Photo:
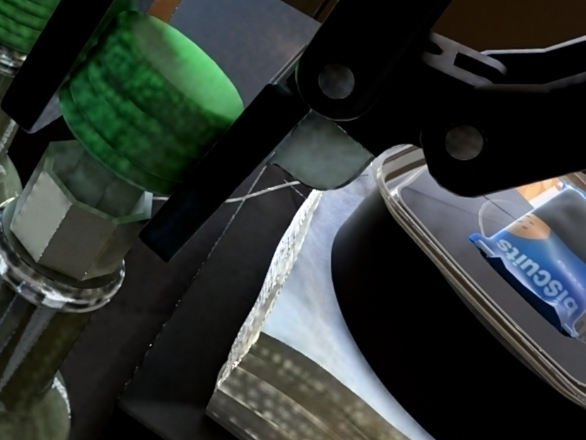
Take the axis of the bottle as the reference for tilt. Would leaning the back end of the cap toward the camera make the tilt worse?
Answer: No
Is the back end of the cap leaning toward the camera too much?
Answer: No
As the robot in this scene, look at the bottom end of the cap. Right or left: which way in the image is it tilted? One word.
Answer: left
